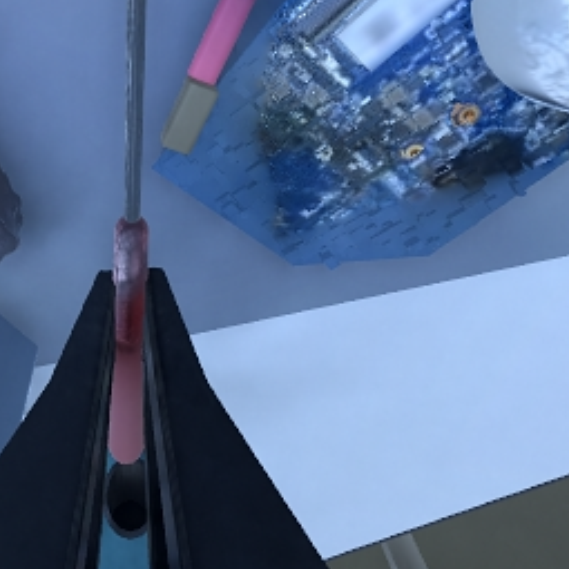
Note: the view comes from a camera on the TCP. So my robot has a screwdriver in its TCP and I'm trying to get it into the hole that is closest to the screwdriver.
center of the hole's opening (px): (130, 494)
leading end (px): (126, 443)
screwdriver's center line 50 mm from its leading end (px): (128, 324)
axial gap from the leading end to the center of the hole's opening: 23.0 mm
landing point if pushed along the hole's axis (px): (125, 485)
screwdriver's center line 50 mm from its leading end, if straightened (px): (128, 328)

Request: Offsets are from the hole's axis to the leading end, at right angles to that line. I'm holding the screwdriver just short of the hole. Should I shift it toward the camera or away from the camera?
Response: I should shift it toward the camera.

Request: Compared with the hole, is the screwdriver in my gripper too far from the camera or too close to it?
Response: It's too far from the camera.

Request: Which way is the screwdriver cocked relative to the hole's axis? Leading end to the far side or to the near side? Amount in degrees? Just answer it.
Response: near side, 1°
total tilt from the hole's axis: 1°
